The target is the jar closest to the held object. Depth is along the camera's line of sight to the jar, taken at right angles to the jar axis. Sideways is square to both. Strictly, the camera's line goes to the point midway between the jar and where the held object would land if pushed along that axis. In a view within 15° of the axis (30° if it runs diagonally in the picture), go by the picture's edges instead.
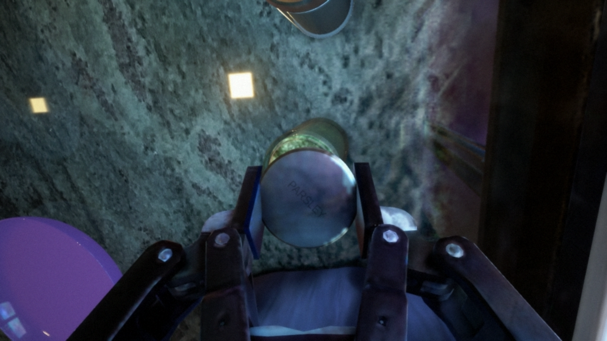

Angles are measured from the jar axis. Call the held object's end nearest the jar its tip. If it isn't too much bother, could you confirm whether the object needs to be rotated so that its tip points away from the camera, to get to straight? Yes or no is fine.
No
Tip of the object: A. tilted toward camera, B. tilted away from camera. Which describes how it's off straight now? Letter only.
B
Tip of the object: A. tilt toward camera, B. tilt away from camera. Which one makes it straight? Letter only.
A
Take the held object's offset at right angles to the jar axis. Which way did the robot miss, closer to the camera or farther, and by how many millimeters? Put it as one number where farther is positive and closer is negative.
+1.3 mm
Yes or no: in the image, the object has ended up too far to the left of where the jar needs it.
No
